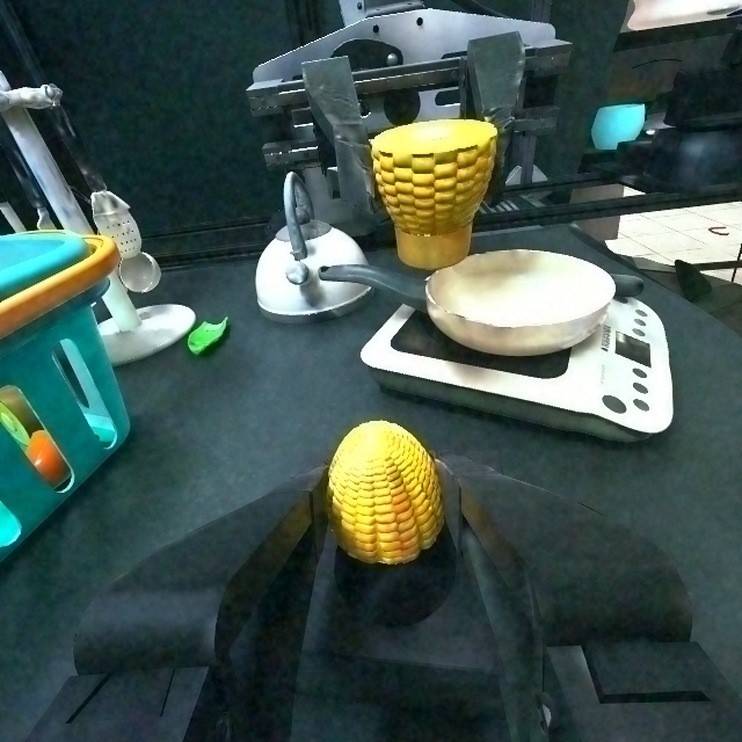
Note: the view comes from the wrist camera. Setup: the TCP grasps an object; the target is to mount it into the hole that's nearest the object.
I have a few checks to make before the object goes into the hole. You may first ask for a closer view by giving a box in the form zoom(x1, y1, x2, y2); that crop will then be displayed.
zoom(230, 400, 530, 700)
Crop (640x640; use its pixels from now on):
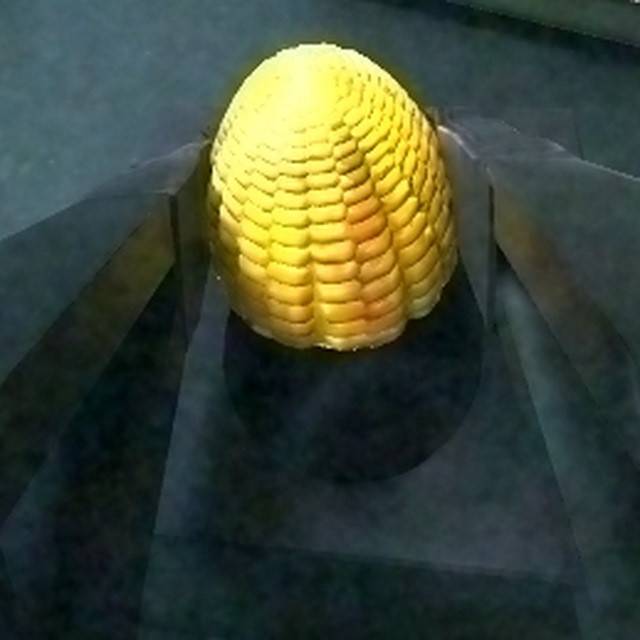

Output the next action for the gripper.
Move the object 9 mm toward the camera. Then push it straight in.

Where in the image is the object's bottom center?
(334, 232)

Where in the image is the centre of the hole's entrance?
(350, 337)

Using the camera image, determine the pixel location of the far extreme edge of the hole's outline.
(332, 225)

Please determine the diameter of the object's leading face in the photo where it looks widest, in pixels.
245 px

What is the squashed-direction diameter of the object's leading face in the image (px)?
218 px

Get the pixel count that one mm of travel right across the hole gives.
6.1

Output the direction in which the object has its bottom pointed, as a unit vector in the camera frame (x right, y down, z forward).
[0.12, 0.79, 0.61]

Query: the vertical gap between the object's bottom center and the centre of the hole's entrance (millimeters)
16 mm

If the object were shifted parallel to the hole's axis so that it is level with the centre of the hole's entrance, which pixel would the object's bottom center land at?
(342, 287)

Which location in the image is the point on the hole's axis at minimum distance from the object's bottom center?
(342, 283)

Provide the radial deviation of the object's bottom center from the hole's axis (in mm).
9 mm
